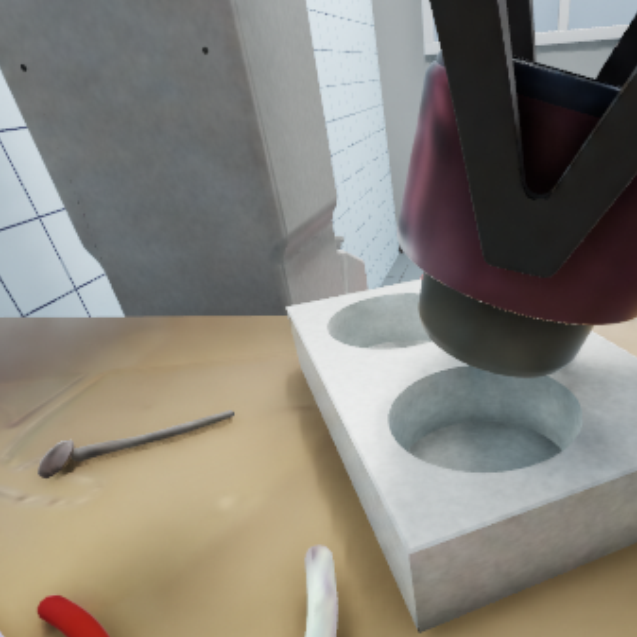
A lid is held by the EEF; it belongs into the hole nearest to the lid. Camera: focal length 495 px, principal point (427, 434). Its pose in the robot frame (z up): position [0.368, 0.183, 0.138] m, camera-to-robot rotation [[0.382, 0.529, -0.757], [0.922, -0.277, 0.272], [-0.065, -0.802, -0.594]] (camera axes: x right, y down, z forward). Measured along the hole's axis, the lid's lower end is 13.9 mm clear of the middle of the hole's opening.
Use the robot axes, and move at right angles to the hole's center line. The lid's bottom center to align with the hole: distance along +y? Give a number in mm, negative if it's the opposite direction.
-12
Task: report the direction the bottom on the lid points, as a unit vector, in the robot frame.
[-0.17, -0.23, -0.96]
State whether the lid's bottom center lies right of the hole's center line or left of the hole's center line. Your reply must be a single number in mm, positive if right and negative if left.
3
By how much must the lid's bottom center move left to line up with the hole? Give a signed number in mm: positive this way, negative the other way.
3
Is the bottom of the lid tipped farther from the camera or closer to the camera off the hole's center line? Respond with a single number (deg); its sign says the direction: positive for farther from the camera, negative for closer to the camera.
2
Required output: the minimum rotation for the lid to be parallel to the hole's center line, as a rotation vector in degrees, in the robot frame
[13, -10, 0]
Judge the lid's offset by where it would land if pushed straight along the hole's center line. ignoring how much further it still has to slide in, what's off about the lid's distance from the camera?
it's too far
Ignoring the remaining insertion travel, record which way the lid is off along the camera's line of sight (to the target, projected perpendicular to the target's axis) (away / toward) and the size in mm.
Away, 19 mm
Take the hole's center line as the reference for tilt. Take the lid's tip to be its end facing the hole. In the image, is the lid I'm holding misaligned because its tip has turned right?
No
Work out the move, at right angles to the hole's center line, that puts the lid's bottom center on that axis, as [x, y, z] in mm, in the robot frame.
[15.7, -12.0, 0.0]
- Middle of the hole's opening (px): (483, 410)
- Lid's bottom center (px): (494, 336)
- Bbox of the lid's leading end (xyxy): [419, 299, 568, 380]
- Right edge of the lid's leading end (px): (568, 354)
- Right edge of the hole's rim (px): (582, 410)
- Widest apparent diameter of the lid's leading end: 154 px
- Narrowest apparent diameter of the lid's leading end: 70 px
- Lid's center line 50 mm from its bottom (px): (557, 153)
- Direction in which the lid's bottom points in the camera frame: [-0.21, 0.74, 0.63]
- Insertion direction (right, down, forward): [0.07, 0.80, 0.59]
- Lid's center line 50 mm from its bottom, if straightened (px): (497, 145)
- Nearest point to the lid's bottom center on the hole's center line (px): (483, 367)
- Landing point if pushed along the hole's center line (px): (494, 376)
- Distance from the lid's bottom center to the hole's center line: 20 mm
